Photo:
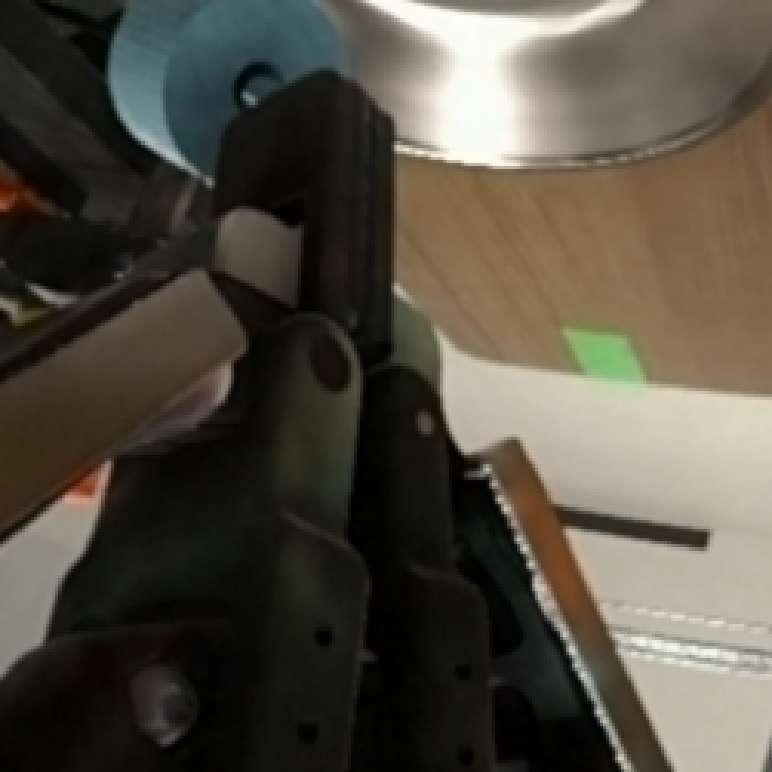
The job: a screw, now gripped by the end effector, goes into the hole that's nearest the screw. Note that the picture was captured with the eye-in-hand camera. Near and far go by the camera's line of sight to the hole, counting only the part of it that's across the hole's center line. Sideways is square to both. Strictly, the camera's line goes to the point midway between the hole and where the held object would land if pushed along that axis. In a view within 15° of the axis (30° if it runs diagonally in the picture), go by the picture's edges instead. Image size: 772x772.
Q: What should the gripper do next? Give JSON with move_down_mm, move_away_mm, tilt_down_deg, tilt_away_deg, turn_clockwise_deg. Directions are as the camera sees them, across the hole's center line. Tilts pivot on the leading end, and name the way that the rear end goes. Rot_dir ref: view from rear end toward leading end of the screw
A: {"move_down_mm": -0.7, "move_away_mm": 1.9, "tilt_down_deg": -5, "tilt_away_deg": -1, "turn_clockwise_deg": 0}
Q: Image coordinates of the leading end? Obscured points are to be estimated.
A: (258, 93)
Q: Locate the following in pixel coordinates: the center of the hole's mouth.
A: (259, 89)
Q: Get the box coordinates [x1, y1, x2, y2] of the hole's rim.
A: [233, 60, 285, 117]
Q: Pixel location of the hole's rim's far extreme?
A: (283, 98)
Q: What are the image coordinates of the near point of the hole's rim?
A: (235, 79)
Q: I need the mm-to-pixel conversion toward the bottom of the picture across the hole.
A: 6.6
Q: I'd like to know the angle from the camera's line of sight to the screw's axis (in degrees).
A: 29.3
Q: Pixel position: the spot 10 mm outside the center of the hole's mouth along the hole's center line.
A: (290, 101)
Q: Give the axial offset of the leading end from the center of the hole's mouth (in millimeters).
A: 3.9
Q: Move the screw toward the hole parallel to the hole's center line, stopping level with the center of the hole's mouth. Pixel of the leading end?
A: (247, 89)
